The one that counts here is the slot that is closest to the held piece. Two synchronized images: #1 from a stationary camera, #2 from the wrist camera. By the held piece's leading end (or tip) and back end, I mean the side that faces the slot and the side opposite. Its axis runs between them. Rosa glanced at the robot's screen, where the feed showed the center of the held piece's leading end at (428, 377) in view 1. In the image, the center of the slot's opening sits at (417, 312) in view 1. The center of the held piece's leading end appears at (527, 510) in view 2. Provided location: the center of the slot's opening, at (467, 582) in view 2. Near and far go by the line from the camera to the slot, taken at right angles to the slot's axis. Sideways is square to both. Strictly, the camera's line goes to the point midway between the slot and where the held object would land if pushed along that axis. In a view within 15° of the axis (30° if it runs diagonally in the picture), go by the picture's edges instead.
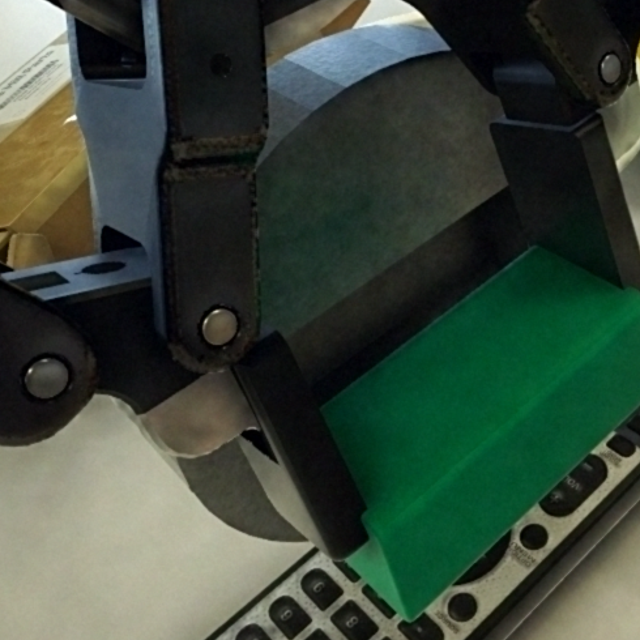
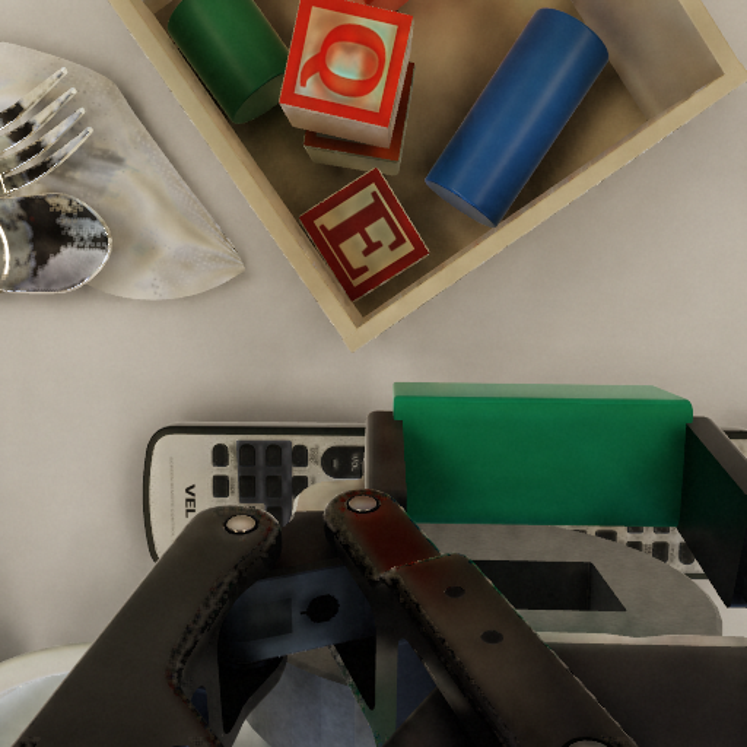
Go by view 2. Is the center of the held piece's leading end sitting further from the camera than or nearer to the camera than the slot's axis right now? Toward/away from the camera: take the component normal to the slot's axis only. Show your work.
View 2: leading end at (527, 510), slot at (467, 582)
View 1: leading end at (428, 377), slot at (417, 312)
Let g be the gap along the axis, d the offset away from view 2's camera, and s the offset to the right in view 2
s ≈ 12.8 mm
In view 2 it looks 16.1 mm out along the axis: 0.93 g + 0.36 d - 0.01 s = 16.1
In view 1 it looks 8.5 mm across the axis (down is positive): 0.62 d + 0.79 s = 8.5
Solving: g = 18.5 mm, d = -2.6 mm
=> nearer
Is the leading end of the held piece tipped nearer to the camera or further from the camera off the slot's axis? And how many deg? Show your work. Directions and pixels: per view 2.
Leading end at (527, 510)
20 mm back along its center line: (530, 420)
If it were straight, that would be at (530, 420)
The difference has a component of 0.2 px nearer to the camera
At about 0.77 px/mm, that's 0.2 / 0.77 = 0.3 mm
Its back end leans asin(0.3 / 20) = 1° that way, so its leading end points further from the camera
=> further, 1 deg
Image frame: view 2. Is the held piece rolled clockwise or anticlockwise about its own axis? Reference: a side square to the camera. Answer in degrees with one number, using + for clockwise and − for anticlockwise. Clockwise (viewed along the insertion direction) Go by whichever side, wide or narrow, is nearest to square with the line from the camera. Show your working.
Across its leading end, its midline runs from (391, 508) to (664, 512)
Square to the camera, that would run from (393, 500) to (671, 519)
So it's rolled about 11° anticlockwise
=> -11
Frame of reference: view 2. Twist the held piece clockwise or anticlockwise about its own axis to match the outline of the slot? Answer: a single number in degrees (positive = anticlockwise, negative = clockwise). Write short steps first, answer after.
Across its leading end, its midline runs from (391, 508) to (664, 512)
Matched to the slot, that would run from (391, 507) to (665, 512)
So it's rolled about 1° anticlockwise
=> -1
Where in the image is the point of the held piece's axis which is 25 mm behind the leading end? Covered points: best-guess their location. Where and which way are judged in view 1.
(529, 450)
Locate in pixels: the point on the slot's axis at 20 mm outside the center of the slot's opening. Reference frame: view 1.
(486, 359)
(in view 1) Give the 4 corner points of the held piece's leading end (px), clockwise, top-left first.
(272, 436), (536, 237), (548, 333), (312, 529)
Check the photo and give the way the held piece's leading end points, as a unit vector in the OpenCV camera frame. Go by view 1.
[-0.69, -0.38, 0.62]
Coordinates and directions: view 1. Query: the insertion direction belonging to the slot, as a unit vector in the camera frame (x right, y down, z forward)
[-0.69, -0.39, 0.61]
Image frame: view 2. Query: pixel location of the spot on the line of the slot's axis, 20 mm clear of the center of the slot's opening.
(470, 496)
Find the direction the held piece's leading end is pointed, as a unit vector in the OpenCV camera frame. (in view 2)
[-0.01, 0.99, 0.12]
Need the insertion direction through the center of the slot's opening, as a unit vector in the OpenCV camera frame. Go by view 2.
[-0.01, 0.99, 0.11]
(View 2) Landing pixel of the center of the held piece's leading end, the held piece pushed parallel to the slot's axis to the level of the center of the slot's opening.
(524, 590)
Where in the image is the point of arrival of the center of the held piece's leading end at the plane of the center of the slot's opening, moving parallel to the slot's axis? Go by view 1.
(365, 331)
